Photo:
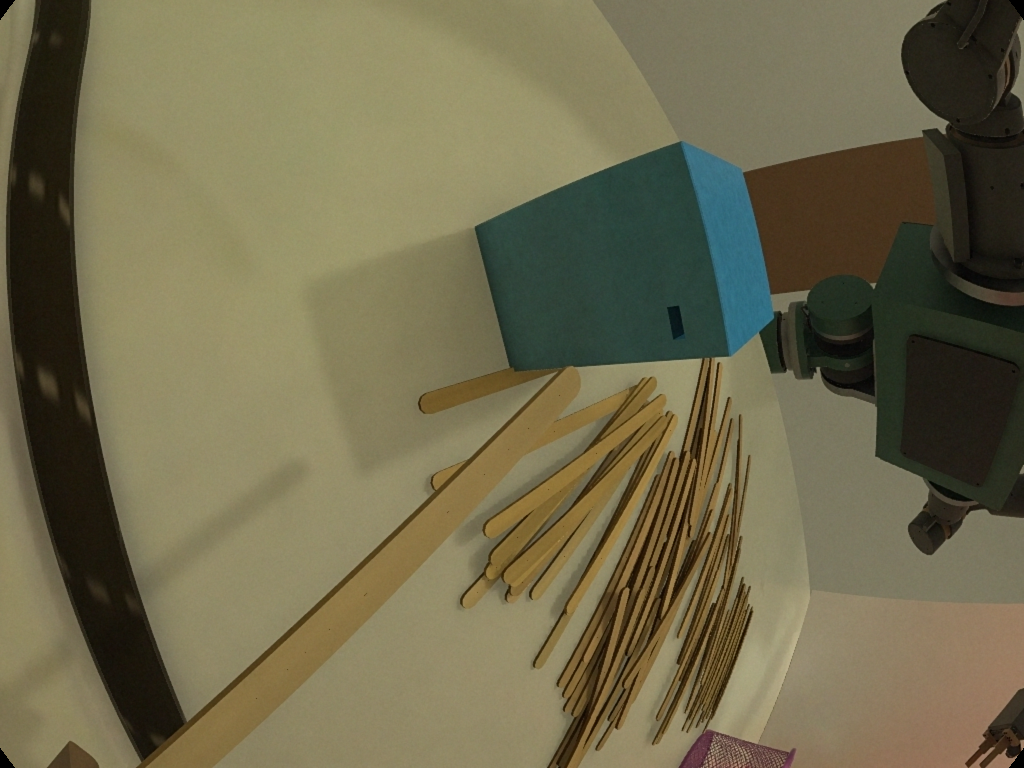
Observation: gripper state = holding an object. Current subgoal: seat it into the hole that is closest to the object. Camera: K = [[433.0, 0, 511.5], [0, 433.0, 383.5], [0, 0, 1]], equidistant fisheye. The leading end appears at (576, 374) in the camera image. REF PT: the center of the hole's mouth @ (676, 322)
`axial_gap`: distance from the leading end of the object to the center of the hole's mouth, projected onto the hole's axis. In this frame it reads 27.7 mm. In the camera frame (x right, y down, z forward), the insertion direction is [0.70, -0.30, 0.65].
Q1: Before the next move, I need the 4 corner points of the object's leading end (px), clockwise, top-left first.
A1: (569, 363), (574, 362), (583, 385), (577, 386)
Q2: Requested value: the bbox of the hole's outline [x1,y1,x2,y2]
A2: [666, 305, 685, 339]
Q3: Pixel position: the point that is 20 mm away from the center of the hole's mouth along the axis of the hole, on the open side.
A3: (633, 343)
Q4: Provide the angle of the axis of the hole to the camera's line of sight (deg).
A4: 26°
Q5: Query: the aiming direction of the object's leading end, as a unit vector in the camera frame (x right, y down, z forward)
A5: [0.56, -0.50, 0.66]
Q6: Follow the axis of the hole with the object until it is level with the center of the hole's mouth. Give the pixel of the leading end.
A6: (646, 341)
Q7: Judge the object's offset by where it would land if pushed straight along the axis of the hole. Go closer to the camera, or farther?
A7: Closer.
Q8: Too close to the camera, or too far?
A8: Too far.
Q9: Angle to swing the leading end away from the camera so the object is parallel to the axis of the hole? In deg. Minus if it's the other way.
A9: -2
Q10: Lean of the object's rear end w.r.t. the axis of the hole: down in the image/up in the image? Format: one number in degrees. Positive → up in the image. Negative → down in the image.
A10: -14
